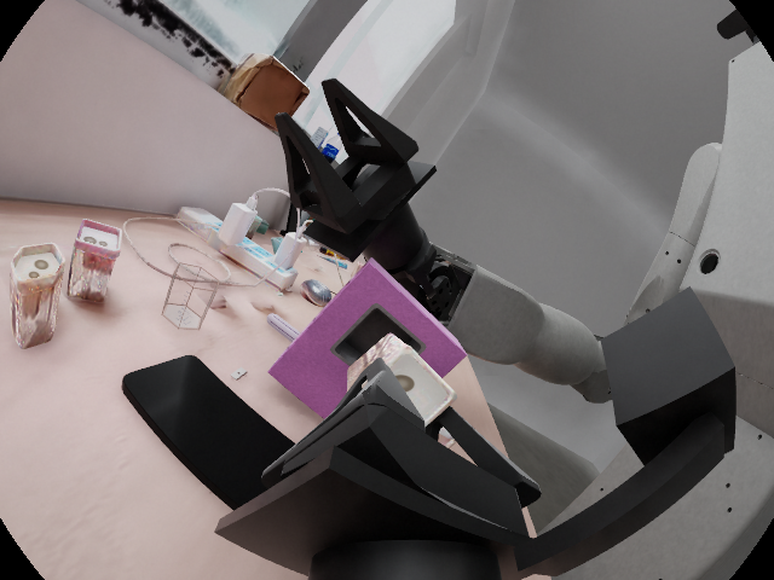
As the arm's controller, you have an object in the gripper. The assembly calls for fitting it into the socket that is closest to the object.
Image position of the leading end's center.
(387, 369)
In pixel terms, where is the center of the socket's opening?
(378, 348)
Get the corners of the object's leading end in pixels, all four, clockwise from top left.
(346, 368), (391, 329), (426, 369), (383, 406)
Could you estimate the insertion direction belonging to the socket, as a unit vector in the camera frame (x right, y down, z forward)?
[-0.01, -0.18, 0.98]
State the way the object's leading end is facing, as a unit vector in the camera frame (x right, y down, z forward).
[-0.18, -0.08, 0.98]
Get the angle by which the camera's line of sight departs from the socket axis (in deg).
22
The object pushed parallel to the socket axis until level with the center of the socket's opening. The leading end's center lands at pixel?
(386, 354)
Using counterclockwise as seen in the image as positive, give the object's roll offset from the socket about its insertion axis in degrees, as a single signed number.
-6
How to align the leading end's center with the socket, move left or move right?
left
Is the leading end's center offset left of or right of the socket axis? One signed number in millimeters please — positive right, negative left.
6.3
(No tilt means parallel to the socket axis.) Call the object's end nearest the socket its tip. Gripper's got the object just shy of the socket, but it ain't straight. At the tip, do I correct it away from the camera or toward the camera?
Toward
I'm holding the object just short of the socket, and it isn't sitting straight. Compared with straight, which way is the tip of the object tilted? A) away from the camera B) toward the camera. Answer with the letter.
A
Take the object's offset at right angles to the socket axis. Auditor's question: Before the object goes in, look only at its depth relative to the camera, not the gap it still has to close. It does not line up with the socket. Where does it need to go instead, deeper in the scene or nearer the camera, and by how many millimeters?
Nearer the camera, 4.1 mm
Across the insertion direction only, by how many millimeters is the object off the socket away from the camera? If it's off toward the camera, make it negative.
+4.1 mm
